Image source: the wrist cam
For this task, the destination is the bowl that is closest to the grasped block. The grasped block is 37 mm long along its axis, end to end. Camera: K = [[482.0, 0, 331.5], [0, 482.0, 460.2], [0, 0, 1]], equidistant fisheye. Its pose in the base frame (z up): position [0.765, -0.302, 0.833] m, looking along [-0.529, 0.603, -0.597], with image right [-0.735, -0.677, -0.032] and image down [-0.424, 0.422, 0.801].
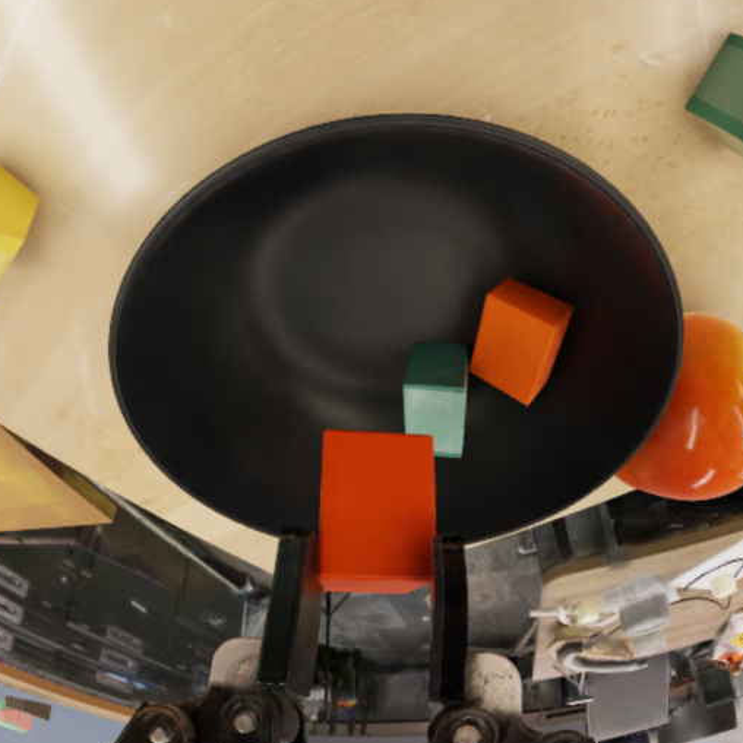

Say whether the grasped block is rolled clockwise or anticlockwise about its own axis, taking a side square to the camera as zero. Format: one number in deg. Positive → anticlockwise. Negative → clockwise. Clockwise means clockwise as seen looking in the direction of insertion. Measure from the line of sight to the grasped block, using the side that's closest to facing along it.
-6

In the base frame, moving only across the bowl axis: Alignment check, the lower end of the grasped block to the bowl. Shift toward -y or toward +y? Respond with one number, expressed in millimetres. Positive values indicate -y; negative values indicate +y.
8.9

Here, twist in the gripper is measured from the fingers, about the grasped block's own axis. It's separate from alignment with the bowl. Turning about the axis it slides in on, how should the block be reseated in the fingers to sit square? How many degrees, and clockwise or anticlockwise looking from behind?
12 degrees anticlockwise

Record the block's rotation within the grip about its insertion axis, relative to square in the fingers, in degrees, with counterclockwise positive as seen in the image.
-12°

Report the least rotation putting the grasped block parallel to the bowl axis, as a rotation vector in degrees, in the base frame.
[13, 11, 0]

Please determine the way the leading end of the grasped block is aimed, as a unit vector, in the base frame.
[0.18, -0.22, -0.96]

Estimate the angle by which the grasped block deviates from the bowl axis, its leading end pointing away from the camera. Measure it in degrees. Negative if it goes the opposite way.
-16

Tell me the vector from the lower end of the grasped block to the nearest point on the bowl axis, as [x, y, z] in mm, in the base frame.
[-4.4, -8.9, 0.0]

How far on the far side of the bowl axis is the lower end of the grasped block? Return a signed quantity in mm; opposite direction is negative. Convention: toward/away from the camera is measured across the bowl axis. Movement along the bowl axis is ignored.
2.4

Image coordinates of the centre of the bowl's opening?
x=403, y=424

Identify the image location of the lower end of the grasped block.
x=371, y=456

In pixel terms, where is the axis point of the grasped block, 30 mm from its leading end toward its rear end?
x=369, y=563

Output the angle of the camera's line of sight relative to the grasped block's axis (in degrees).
69 degrees

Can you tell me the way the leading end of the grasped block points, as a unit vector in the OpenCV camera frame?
[0.04, -0.94, 0.35]

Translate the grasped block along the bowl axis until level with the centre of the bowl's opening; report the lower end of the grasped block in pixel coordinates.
x=371, y=431

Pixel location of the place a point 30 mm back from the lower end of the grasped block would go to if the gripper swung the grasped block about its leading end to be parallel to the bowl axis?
x=373, y=553
